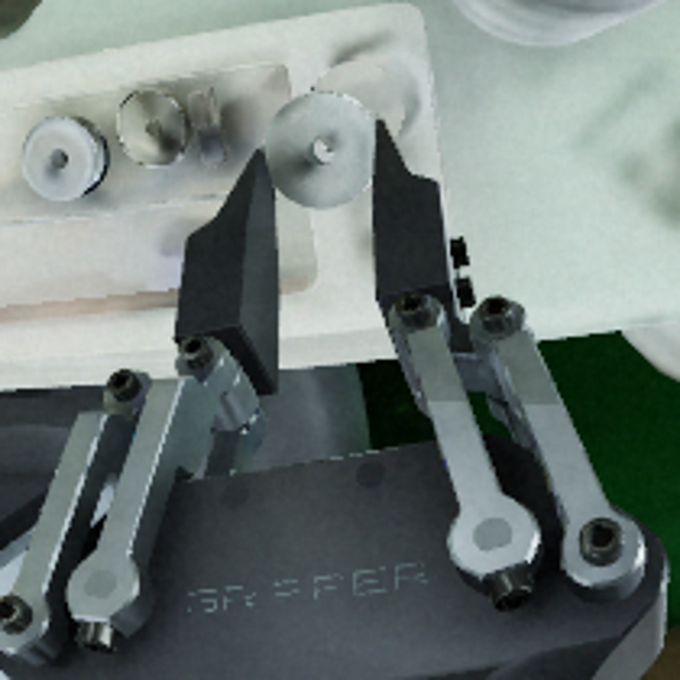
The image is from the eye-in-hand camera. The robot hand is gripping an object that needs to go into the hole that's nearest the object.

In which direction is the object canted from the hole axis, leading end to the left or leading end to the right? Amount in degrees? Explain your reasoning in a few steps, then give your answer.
Leading end at [327, 148]
10 mm back along its center line: [320, 151]
If it were straight, that would be at [321, 152]
The difference has a component of 1.1 px to the left
At about 4.55 px/mm, that's 1.1 / 4.55 = 0.2 mm
Its rear end leans asin(0.2 / 10) = 1° that way, so its leading end points to the right
=> 1° right

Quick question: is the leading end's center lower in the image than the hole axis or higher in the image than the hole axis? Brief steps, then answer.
Leading end at [327, 148], hole at [354, 111]
Gap along the axis ≈ 48.3 mm
Pushed straight in, it lands at [349, 133]
Its miss has a component of 22.6 px toward the bottom of the picture
Scale that way ≈ 3.57 px/mm
Offset = 22.6 / 3.57 = 6.3 mm
=> lower

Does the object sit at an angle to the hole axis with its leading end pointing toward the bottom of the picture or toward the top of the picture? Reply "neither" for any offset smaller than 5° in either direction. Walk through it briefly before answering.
Leading end at [327, 148]
10 mm back along its center line: [320, 151]
If it were straight, that would be at [321, 152]
The difference has a component of 1.1 px toward the top of the picture
At about 4.58 px/mm, that's 1.1 / 4.58 = 0.2 mm
Its rear end leans asin(0.2 / 10) = 1° that way, so its leading end points toward the bottom of the picture
=> neither

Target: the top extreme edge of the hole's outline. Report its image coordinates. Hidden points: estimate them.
[354, 61]

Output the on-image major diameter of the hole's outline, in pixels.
99

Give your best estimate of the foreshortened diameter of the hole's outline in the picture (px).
97

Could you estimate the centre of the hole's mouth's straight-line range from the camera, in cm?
26.0 cm

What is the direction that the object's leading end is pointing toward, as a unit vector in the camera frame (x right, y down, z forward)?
[0.18, -0.10, 0.98]
